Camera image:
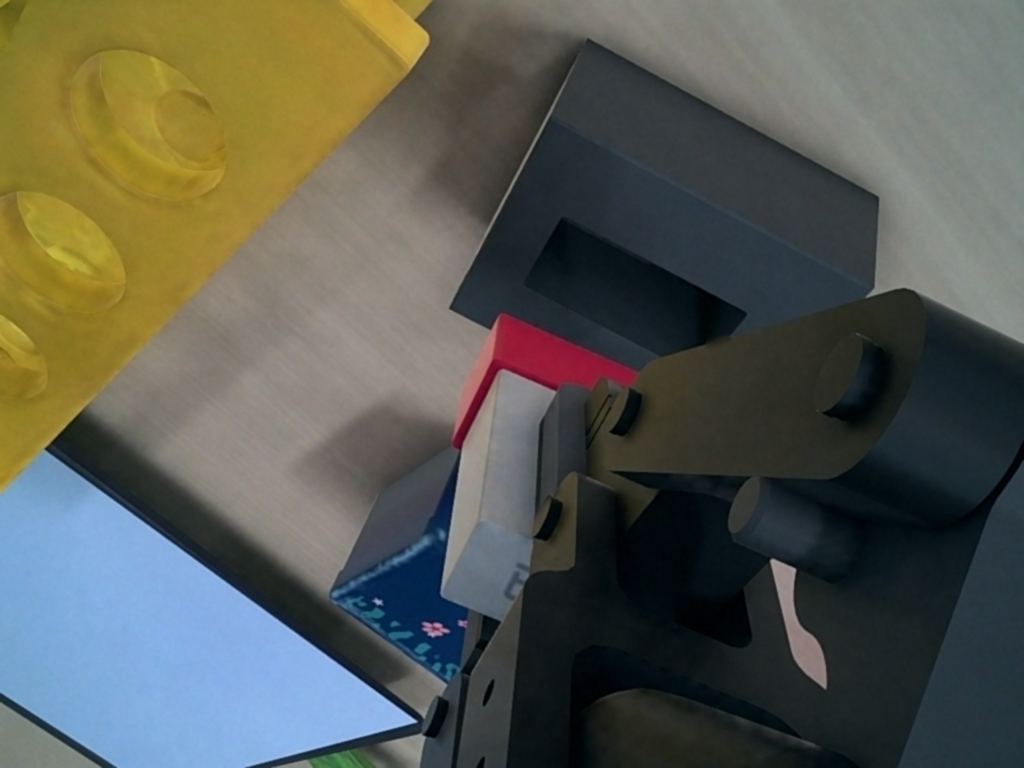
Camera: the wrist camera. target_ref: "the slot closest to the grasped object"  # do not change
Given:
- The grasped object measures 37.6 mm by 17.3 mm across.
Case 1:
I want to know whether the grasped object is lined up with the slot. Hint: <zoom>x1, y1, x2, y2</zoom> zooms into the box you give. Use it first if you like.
<zoom>470, 70, 890, 490</zoom>
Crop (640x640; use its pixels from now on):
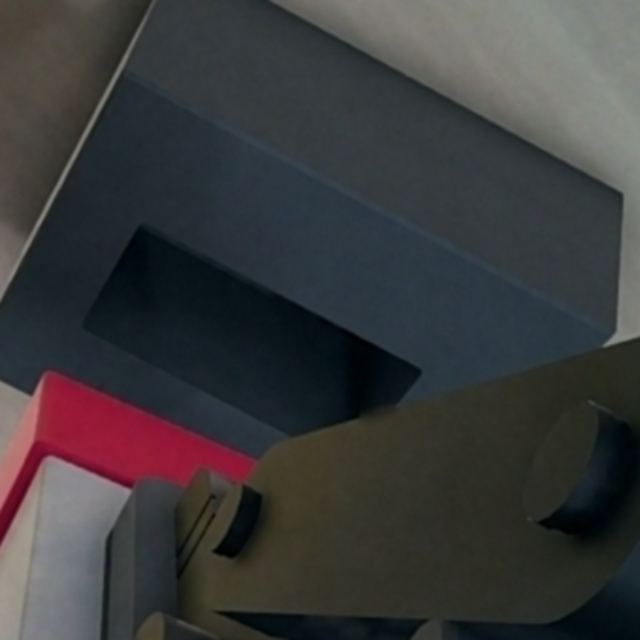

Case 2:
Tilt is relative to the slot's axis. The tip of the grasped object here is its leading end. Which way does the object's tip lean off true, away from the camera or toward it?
Away

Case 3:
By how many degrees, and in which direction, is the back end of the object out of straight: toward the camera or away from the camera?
21°, toward the camera

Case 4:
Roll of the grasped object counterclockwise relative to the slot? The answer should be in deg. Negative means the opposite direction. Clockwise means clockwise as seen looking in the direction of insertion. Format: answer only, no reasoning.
2

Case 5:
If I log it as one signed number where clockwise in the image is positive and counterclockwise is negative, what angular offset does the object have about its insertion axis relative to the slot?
-2°

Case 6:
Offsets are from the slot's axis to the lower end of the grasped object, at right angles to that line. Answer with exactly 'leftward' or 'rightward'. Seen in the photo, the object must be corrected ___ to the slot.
rightward

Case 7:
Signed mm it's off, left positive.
4.6 mm

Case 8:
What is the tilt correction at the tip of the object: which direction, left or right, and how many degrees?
Right, 8°

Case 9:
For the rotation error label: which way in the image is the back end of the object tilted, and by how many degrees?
Right, 8°

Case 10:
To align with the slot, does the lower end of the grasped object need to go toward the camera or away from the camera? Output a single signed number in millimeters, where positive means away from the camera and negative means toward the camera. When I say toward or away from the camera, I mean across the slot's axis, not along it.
-3.2

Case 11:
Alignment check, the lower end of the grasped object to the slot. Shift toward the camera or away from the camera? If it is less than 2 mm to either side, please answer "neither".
toward
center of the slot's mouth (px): (248, 348)
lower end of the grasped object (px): (162, 493)
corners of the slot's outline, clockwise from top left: (141, 221), (424, 370), (346, 465), (79, 327)
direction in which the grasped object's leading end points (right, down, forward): [0.04, -0.41, 0.91]
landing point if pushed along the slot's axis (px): (207, 356)
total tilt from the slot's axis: 23°
